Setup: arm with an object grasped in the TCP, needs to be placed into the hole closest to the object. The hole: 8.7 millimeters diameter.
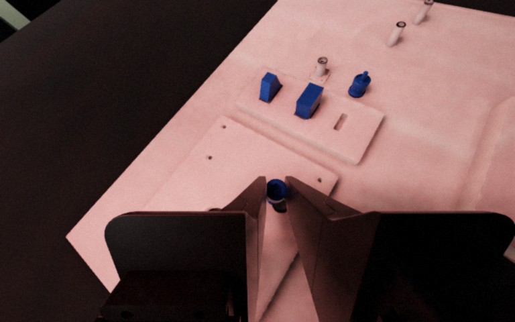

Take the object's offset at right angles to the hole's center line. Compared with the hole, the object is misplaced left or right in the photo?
Left

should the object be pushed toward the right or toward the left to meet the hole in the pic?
toward the right

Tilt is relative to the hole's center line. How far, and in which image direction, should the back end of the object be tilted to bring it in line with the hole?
8° to the left

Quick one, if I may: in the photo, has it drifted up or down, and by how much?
Up, 3 mm

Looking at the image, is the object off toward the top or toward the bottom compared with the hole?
It's off toward the top of the image.
